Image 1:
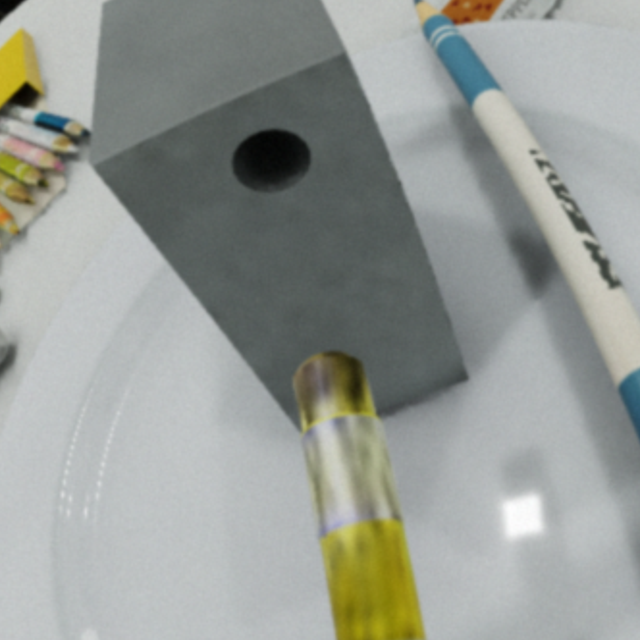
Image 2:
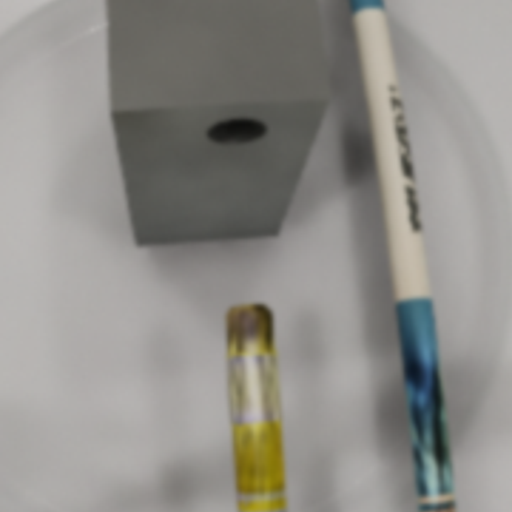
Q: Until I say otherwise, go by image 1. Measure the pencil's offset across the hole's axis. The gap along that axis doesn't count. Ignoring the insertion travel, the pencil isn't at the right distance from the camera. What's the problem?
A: It's too far from the camera.
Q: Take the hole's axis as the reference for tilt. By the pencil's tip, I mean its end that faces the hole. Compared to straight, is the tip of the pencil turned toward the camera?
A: Yes
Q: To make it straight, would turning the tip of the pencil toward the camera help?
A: No
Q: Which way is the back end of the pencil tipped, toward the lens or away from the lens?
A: Away from the lens
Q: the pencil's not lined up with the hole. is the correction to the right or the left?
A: to the left
